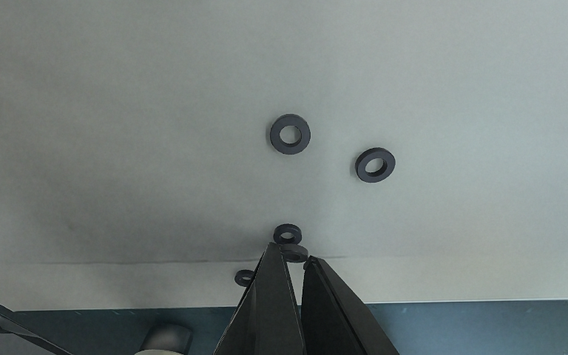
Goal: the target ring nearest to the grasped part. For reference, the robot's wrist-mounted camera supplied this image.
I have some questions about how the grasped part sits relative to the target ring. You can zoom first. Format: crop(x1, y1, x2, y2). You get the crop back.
crop(230, 200, 330, 300)
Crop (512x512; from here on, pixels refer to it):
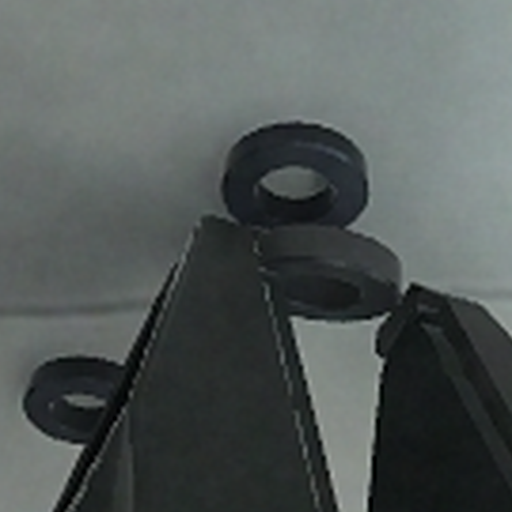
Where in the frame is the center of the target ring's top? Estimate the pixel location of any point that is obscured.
x=295, y=196
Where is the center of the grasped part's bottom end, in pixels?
x=323, y=257
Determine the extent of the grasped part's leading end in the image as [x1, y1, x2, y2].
[244, 223, 403, 288]
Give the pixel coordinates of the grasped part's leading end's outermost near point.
x=321, y=223
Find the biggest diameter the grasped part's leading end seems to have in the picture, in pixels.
160
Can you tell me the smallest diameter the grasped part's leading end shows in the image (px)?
63
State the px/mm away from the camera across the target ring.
10.6
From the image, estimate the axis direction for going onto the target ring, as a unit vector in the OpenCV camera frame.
[0.02, -0.53, 0.85]
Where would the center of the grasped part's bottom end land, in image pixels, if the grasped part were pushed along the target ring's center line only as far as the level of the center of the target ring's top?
x=321, y=196
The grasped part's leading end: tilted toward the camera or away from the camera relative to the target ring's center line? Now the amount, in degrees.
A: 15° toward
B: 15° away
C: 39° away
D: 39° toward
A
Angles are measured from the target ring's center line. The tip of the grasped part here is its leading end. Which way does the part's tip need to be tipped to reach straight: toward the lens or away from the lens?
Away from the lens, by 15°.
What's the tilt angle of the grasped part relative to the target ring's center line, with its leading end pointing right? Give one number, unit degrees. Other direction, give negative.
6
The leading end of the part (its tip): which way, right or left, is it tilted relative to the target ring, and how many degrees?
Right, 6°
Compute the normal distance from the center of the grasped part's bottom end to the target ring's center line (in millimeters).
1.7
